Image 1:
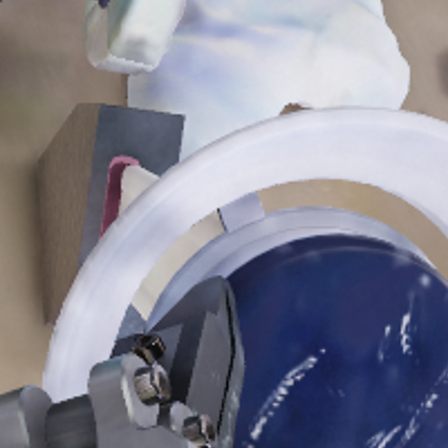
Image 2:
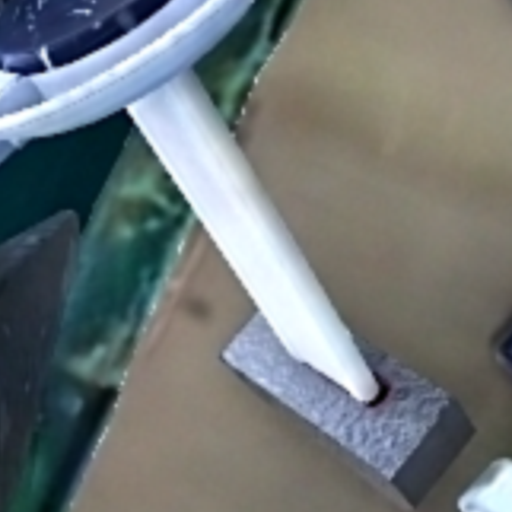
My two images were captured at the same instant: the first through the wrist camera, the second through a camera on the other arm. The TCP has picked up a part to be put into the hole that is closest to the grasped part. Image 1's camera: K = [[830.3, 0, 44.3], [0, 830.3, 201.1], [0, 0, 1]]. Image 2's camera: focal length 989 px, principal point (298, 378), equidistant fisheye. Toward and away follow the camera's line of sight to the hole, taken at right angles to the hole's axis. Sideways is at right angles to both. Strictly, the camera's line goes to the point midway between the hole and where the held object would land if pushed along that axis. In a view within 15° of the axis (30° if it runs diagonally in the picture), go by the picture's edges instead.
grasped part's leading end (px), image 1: (125, 222)
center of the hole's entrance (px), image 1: (117, 222)
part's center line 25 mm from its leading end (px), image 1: (139, 233)
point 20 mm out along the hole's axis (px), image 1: (132, 229)
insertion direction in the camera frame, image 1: [-0.25, -0.12, 0.96]
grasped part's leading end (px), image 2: (333, 369)
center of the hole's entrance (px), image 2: (338, 367)
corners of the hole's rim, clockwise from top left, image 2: (304, 326), (395, 385), (375, 410), (285, 350)
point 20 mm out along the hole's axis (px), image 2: (320, 344)
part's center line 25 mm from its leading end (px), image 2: (310, 333)
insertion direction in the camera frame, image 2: [0.40, 0.46, 0.79]
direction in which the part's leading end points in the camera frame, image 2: [0.38, 0.57, 0.73]
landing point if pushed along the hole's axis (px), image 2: (336, 373)
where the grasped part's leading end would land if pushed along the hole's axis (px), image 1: (123, 221)
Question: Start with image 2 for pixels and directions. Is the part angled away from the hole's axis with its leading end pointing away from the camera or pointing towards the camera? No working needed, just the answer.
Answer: towards
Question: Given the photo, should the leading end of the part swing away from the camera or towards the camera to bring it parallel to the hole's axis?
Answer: away
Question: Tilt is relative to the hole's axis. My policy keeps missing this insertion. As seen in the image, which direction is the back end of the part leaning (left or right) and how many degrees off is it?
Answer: Right, 5 degrees
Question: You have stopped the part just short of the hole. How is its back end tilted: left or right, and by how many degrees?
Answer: Right, 5°
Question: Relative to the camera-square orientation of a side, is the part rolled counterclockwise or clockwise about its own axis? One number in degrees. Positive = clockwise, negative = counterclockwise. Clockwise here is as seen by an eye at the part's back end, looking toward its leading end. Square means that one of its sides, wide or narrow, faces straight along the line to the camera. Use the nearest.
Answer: -19
